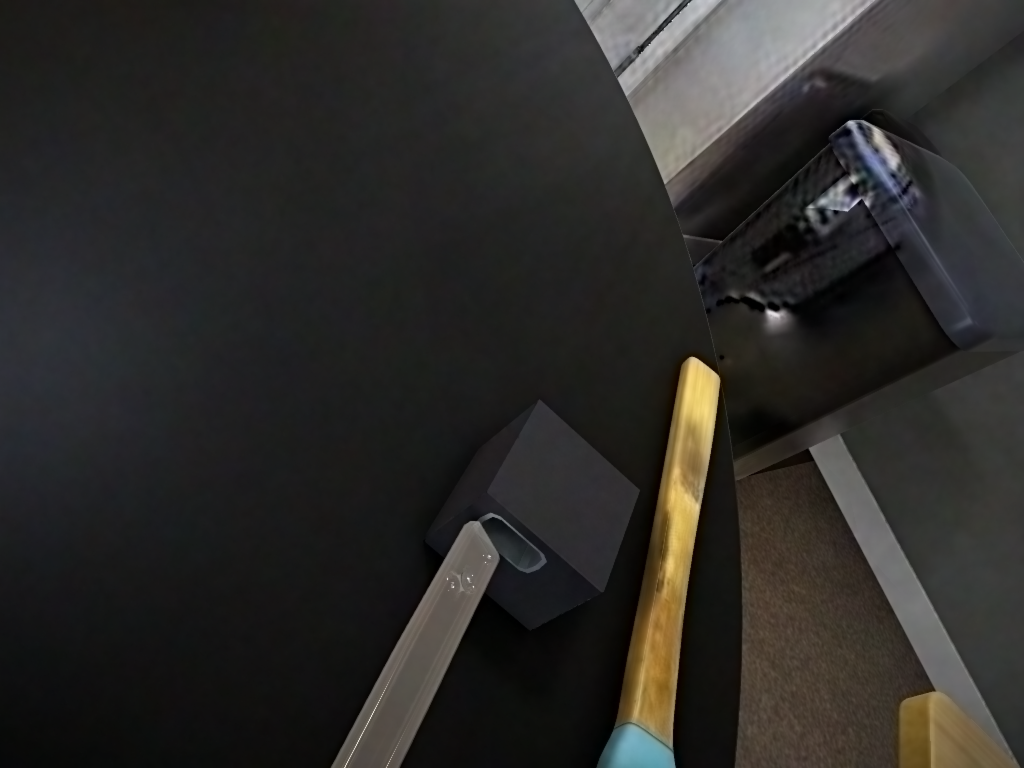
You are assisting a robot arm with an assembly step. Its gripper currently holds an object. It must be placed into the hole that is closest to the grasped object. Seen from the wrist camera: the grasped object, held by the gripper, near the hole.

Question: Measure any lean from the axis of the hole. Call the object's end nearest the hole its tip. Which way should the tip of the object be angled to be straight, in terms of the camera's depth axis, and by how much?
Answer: Toward the camera, 7°
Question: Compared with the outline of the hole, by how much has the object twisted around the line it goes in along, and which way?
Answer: Clockwise, 21°.
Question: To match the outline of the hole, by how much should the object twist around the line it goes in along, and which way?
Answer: Anticlockwise, 21°.
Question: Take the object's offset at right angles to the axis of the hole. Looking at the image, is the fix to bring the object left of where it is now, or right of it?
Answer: The fix is to bring it right.
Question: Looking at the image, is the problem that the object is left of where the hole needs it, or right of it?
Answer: It's left of it.
